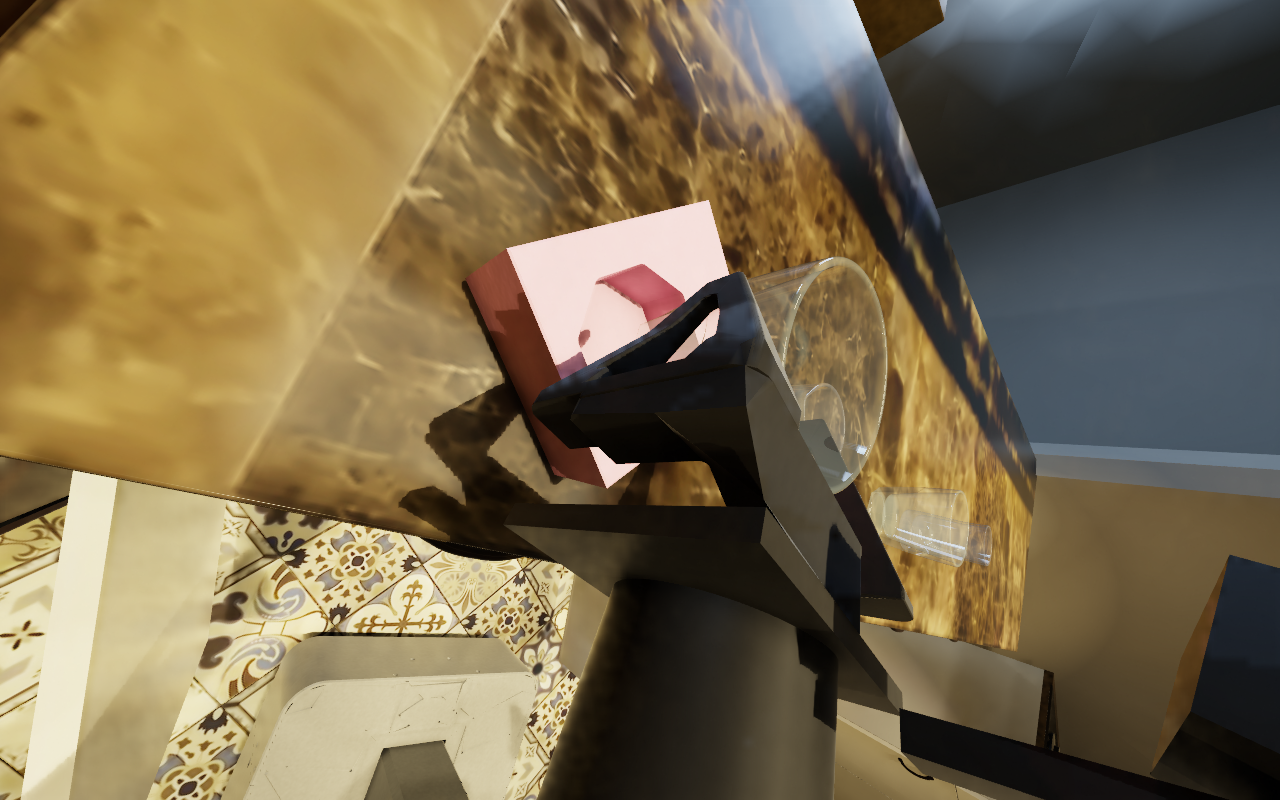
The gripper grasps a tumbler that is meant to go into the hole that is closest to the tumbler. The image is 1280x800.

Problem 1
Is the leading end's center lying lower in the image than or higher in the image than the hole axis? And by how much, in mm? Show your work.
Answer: Leading end at (672, 374), hole at (646, 344)
Gap along the axis ≈ 2.8 mm
Pushed straight in, it lands at (668, 374)
Its miss has a component of 32.9 px down in the image
Scale that way ≈ 2.08 px/mm
Offset = 32.9 / 2.08 = 15.8 mm
=> Lower, 15.8 mm

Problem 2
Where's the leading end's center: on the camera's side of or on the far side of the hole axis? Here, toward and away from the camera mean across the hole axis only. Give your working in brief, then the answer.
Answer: Leading end at (672, 374), hole at (646, 344)
Gap along the axis ≈ 2.8 mm
Pushed straight in, it lands at (668, 374)
Its miss has a component of 18.6 px away from the camera
Scale that way ≈ 1.51 px/mm
Offset = 18.6 / 1.51 = 12.3 mm
=> Far side

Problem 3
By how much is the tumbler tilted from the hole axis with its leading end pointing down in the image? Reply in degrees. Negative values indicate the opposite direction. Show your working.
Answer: Leading end at (672, 374)
50 mm back along its center line: (762, 376)
If it were straight, that would be at (762, 366)
The difference has a component of 9.4 px down in the image
At about 2.52 px/mm, that's 9.4 / 2.52 = 3.7 mm
Its back end leans asin(3.7 / 50) = 4° that way, so its leading end points up in the image
=> -4
